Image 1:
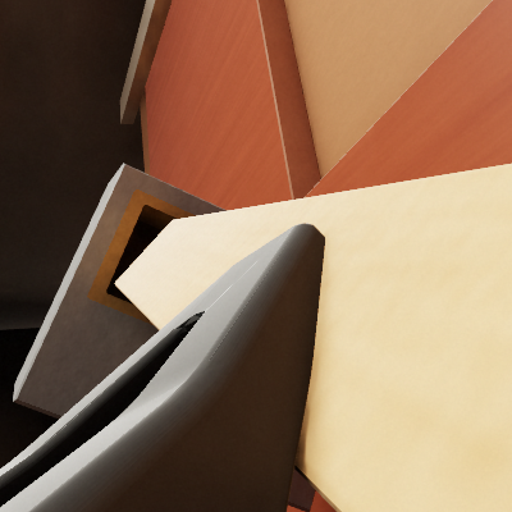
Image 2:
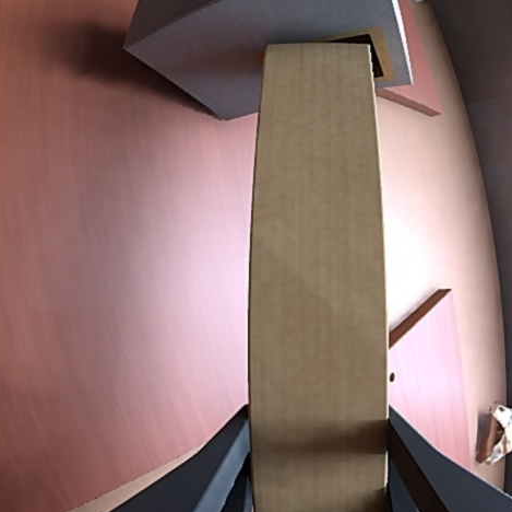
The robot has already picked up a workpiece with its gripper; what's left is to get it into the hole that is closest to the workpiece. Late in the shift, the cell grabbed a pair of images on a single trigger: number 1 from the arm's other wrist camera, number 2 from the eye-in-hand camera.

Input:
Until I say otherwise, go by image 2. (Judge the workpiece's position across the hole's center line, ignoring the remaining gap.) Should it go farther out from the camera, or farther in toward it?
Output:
Farther out from the camera, 5 mm.
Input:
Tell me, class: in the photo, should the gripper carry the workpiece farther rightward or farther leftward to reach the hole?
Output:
It should carry it farther rightward.
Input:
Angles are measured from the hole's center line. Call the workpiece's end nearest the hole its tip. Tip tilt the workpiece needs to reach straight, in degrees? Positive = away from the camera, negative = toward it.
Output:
-6°
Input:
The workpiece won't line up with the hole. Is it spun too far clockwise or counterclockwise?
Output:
It's spun 20° too far clockwise.
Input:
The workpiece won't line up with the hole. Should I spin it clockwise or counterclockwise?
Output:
Spin it 20° counterclockwise.
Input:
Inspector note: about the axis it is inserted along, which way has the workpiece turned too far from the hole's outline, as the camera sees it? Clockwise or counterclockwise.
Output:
clockwise
